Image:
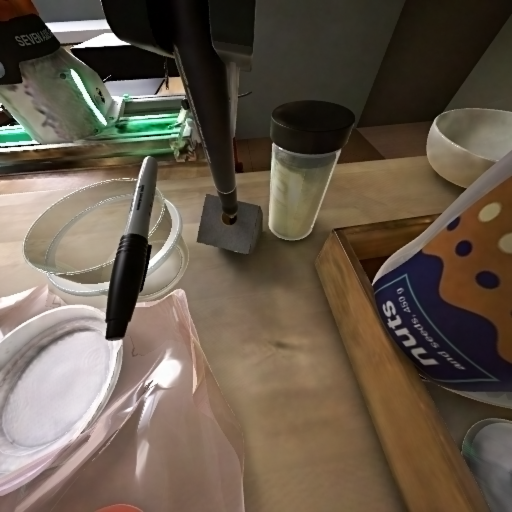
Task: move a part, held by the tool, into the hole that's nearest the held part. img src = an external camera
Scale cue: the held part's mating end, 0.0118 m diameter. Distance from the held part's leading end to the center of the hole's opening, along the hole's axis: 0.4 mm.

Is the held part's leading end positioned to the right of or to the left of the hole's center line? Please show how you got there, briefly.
Leading end at (231, 216), hole at (229, 217)
Gap along the axis ≈ 0.4 mm
Pushed straight in, it lands at (232, 216)
Its miss has a component of 2.9 px to the right
Scale that way ≈ 1.22 px/mm
Offset = 2.9 / 1.22 = 2.4 mm
=> right
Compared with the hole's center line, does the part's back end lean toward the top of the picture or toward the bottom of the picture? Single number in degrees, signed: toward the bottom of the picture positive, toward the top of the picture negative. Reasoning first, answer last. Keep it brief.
Leading end at (231, 216)
50 mm back along its center line: (225, 185)
If it were straight, that would be at (210, 204)
The difference has a component of 19.4 px toward the top of the picture
At about 1.95 px/mm, that's 19.4 / 1.95 = 9.9 mm
Its back end leans asin(9.9 / 50) = 11° that way, so its leading end points toward the bottom of the picture
=> -11
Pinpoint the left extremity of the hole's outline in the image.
(221, 217)
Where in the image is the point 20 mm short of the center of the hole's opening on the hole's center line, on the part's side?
(222, 214)
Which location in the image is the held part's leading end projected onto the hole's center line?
(229, 217)
